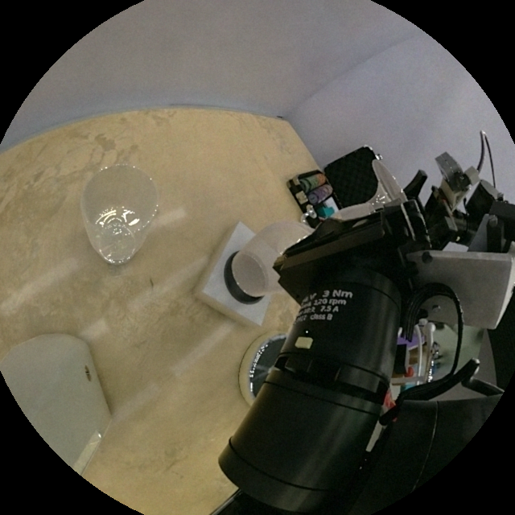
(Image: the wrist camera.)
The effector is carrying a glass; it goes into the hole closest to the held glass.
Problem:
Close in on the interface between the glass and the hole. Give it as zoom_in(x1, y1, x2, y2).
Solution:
zoom_in(120, 110, 440, 430)
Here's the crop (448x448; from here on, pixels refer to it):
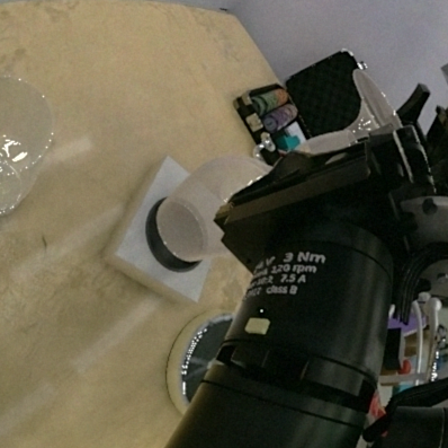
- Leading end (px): [182, 230]
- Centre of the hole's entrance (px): [179, 233]
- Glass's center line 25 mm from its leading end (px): [201, 219]
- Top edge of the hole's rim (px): [168, 199]
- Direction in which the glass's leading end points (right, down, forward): [-0.71, 0.43, 0.56]
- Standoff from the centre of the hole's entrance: 22 mm
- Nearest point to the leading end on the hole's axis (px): [192, 229]
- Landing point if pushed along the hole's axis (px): [168, 234]

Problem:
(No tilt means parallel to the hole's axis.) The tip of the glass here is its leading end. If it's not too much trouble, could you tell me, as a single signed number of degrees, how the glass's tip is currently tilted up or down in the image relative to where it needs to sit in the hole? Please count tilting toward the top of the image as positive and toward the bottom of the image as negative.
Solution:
-9°

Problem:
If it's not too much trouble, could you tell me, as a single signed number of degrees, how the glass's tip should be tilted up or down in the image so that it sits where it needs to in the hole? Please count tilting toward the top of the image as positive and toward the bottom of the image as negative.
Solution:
+9°

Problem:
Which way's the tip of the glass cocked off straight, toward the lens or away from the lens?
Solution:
Toward

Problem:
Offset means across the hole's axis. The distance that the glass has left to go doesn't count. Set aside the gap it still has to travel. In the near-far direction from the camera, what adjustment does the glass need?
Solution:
Move it farther from the camera.

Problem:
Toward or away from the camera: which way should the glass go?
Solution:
Away from the camera
